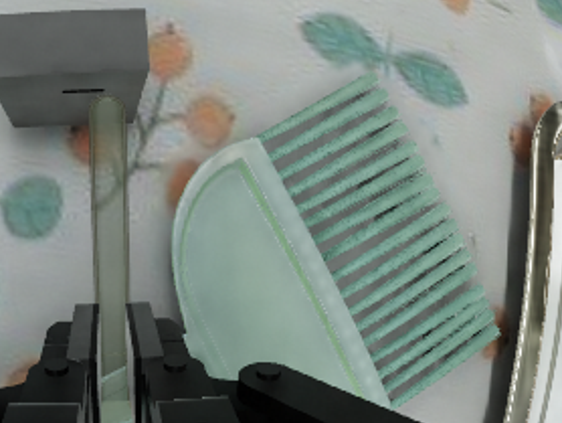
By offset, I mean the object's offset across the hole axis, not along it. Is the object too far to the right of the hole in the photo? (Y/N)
Y

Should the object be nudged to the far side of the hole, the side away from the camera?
No

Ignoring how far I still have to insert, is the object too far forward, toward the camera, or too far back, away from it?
It's too far back.
